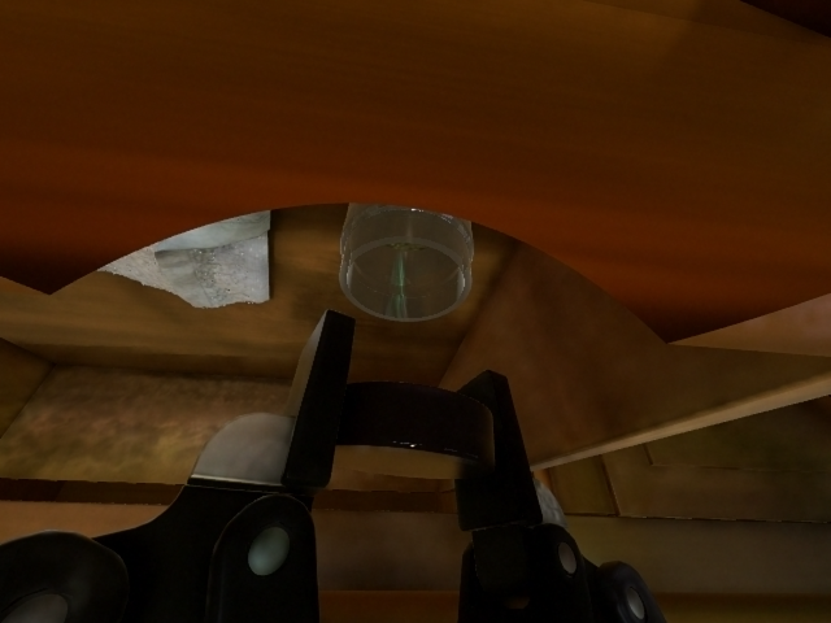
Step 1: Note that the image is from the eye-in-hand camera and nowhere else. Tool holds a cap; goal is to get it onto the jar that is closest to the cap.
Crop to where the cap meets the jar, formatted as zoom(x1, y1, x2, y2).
zoom(190, 140, 600, 550)
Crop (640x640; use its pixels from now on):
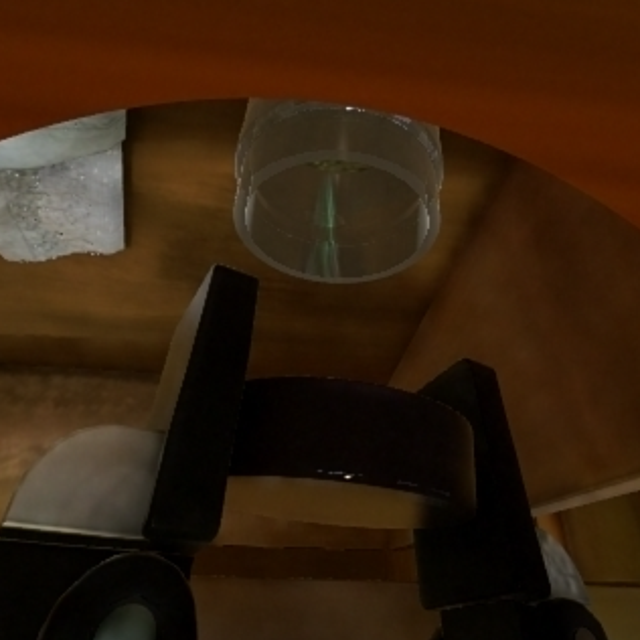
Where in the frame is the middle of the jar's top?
(336, 229)
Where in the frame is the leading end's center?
(336, 427)
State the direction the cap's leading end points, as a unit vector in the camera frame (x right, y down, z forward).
[0.08, -0.82, 0.57]
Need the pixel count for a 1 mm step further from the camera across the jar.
3.4
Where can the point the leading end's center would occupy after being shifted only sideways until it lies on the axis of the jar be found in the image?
(327, 405)
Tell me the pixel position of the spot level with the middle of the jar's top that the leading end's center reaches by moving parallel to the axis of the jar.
(342, 263)
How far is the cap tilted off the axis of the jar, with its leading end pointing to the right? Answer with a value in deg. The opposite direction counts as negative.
4
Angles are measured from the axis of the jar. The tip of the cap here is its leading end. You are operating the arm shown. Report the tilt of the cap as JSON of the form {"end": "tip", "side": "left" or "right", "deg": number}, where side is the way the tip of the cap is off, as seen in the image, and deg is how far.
{"end": "tip", "side": "right", "deg": 4}
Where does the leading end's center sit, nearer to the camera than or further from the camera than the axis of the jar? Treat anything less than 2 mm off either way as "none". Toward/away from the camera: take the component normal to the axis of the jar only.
further
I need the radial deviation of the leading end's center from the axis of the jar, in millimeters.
10.9 mm
